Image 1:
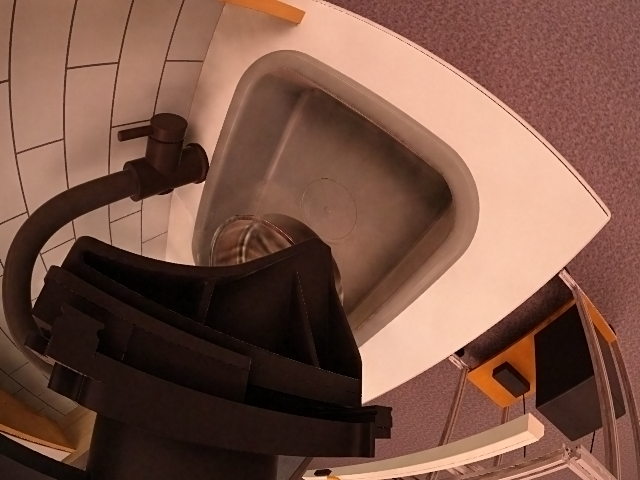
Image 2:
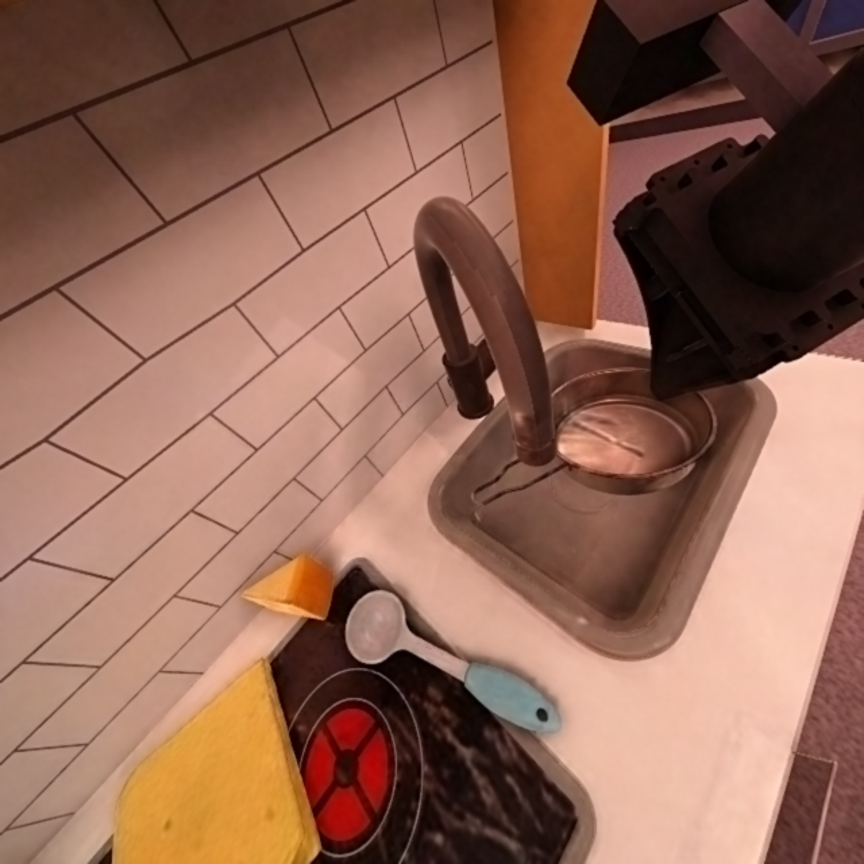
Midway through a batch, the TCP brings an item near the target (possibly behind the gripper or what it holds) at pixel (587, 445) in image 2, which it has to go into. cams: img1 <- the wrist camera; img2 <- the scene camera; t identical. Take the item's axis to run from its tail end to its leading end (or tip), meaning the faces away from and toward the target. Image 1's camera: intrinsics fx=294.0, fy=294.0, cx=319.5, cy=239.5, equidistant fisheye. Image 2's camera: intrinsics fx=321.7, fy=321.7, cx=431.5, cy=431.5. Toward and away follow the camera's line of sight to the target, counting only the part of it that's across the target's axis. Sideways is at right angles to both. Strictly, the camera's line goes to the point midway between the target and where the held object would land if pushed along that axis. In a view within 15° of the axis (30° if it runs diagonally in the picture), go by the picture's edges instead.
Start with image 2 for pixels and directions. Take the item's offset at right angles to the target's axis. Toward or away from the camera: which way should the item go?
Away from the camera
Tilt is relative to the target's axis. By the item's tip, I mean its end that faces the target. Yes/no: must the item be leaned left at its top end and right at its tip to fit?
no
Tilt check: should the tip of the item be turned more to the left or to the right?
left
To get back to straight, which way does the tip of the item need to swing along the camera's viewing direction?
Away from the camera
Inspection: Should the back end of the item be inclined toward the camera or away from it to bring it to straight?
The back end should be inclined 4° toward the camera.
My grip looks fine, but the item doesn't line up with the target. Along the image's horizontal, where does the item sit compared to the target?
To the right of it.
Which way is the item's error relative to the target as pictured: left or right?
Right
